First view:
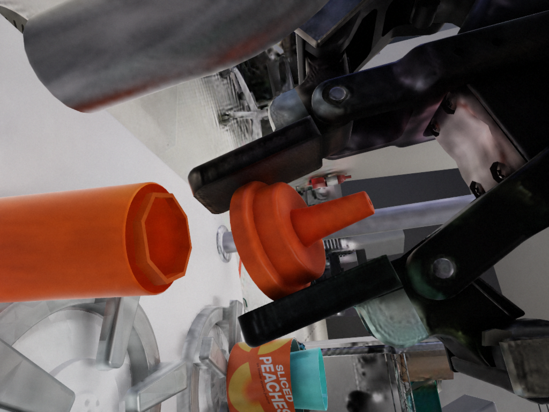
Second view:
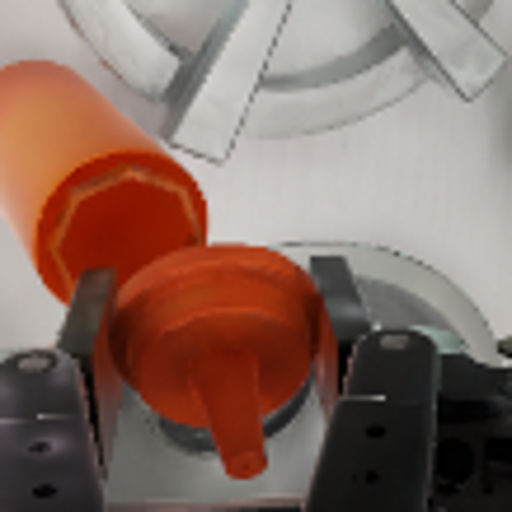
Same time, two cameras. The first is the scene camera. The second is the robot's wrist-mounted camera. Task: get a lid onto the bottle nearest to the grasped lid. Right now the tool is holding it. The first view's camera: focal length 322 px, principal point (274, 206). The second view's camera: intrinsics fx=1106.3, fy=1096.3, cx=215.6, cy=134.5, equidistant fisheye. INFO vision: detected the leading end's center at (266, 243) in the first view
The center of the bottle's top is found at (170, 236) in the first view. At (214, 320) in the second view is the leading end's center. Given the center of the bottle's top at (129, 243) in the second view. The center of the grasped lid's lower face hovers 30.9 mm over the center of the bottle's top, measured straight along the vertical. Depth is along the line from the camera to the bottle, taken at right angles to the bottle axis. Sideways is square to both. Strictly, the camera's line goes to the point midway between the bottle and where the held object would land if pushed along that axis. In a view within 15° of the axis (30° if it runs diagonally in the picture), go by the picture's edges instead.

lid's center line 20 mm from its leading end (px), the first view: (328, 213)
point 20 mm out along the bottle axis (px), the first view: (230, 227)
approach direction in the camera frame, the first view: [-0.97, 0.16, 0.19]
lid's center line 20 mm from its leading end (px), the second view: (226, 414)
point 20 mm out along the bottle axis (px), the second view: (157, 291)
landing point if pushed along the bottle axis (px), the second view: (163, 243)
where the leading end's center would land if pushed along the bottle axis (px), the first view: (168, 257)
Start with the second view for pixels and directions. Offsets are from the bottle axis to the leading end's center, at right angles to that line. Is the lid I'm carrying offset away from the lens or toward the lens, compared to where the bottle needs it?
It's offset away from the lens.
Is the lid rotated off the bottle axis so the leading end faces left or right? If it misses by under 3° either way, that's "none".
right
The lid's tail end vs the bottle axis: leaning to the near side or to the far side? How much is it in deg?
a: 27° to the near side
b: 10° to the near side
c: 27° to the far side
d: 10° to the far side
d
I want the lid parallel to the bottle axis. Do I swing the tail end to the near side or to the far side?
near side
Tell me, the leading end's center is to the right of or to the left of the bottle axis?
right
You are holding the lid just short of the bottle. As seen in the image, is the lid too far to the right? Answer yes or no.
Yes
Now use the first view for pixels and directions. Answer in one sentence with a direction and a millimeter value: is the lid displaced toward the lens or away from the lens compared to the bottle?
It is displaced 2.7 mm toward the lens.
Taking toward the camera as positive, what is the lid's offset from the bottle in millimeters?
2.7 mm
